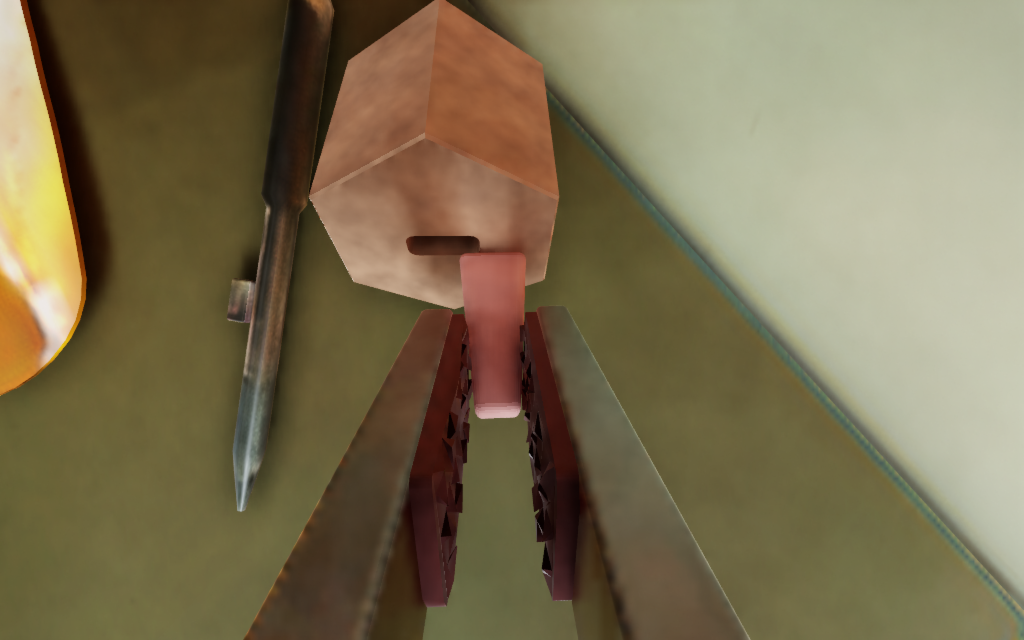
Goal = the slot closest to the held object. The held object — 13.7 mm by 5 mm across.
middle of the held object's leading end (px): x=492, y=257
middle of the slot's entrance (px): x=443, y=245
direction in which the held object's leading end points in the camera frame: [-0.05, -0.87, 0.49]

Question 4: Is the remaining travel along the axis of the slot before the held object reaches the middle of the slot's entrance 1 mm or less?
yes
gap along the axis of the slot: 0.8 mm
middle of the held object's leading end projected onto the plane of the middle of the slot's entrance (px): x=492, y=254

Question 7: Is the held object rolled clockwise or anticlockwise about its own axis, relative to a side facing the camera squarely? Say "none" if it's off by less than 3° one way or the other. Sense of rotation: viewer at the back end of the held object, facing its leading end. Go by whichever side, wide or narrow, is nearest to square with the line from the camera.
none

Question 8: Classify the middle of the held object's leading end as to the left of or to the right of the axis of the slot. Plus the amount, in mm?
10.2 mm right

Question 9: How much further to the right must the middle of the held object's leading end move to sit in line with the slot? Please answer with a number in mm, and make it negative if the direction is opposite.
-10.2

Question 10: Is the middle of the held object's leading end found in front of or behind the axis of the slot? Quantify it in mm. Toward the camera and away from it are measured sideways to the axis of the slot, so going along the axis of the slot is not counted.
2.0 mm behind

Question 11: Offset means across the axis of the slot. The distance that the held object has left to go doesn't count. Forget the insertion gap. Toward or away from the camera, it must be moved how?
Toward the camera
